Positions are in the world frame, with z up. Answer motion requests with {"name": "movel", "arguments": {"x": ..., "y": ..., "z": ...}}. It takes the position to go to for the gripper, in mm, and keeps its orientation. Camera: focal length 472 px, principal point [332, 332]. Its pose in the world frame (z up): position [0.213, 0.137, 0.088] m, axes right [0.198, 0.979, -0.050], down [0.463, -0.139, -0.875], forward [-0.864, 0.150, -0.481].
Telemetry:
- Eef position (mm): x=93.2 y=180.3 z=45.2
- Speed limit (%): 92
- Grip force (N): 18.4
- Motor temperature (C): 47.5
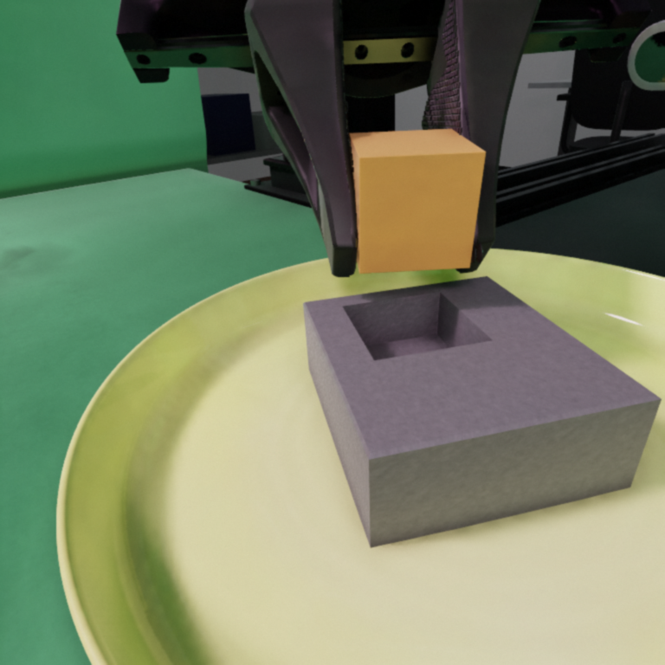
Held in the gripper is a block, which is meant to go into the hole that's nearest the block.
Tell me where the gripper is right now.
x=93.2 y=180.3 z=45.2
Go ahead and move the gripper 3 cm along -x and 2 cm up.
{"name": "movel", "arguments": {"x": 63.2, "y": 180.3, "z": 65.2}}
